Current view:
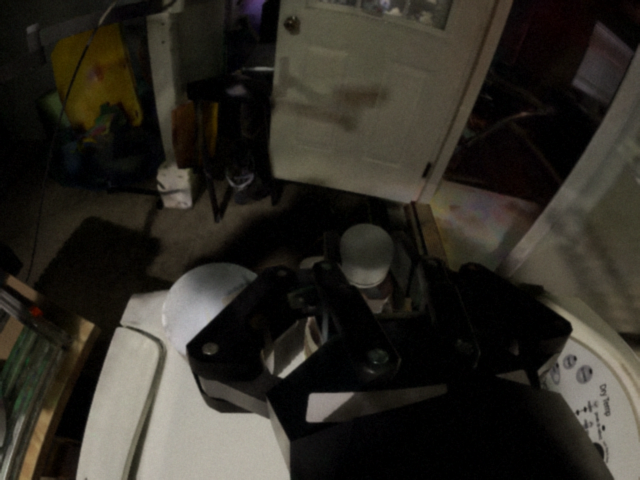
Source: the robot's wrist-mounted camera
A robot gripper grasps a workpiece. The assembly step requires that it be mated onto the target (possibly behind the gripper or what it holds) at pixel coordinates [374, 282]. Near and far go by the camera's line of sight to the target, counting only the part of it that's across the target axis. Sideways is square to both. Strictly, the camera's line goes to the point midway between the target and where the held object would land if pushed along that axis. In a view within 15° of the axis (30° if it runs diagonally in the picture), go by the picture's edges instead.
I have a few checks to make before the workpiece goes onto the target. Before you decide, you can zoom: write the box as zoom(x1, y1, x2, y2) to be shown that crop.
zoom(290, 200, 420, 330)
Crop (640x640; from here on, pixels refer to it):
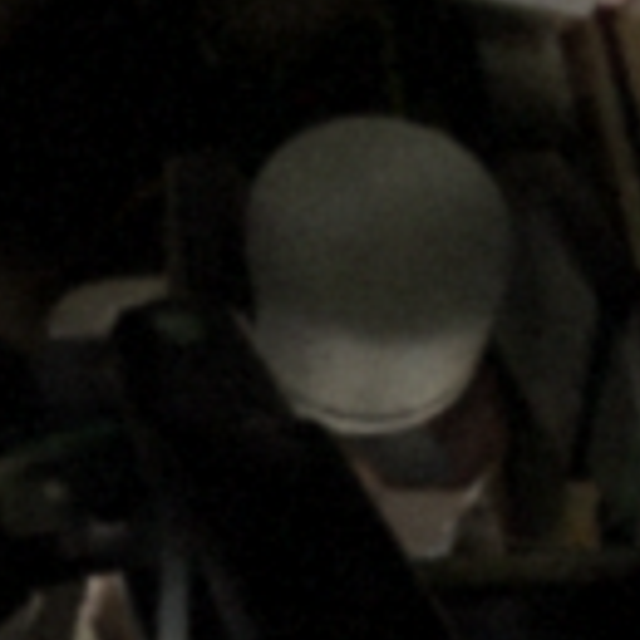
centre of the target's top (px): [414, 405]
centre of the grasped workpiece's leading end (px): [357, 314]
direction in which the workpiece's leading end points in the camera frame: [-0.04, 0.54, 0.84]
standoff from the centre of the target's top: 9.9 mm
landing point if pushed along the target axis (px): [337, 361]
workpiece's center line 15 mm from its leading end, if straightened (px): [389, 235]
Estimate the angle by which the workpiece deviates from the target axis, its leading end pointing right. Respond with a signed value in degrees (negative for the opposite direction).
2
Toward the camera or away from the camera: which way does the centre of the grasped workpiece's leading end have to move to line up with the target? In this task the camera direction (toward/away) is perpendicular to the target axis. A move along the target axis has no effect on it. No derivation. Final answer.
toward
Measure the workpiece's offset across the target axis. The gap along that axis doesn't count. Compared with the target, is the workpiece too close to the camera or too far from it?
Too far
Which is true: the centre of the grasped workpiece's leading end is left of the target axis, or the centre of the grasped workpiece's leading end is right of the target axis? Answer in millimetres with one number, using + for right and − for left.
-10.8
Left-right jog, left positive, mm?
-10.8 mm
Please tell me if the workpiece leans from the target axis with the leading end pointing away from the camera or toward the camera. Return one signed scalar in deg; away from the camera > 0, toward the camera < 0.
9
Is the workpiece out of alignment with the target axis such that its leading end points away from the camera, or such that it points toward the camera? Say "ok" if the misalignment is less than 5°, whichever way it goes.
away
